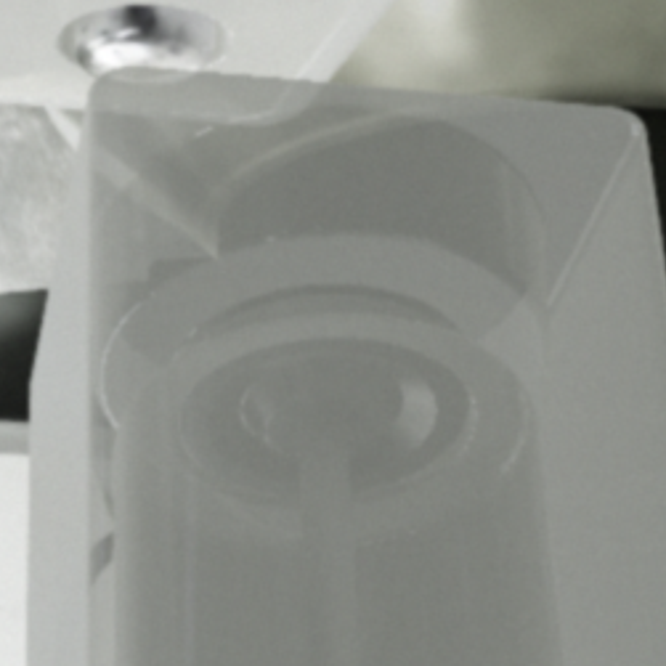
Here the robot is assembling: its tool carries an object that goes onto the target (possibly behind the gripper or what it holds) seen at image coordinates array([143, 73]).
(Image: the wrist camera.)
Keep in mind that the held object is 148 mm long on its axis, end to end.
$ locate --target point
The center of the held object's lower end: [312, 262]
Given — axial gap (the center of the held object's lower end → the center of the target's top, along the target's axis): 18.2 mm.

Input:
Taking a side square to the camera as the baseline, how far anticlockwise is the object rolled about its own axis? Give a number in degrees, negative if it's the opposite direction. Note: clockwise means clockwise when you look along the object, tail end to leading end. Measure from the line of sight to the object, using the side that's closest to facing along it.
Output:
-15
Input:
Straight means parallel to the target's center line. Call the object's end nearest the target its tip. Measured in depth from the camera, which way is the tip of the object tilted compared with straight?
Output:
Away from the camera
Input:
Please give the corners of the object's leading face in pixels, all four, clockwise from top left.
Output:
[93, 55], [656, 104], [489, 428], [26, 393]
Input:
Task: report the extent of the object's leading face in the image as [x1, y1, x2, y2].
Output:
[26, 55, 656, 428]
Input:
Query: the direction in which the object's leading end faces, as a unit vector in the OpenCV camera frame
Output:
[0.03, -0.88, 0.47]
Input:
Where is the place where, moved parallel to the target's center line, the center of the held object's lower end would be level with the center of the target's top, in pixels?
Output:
[314, 71]
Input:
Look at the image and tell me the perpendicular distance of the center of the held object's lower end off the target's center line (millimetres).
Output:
16 mm
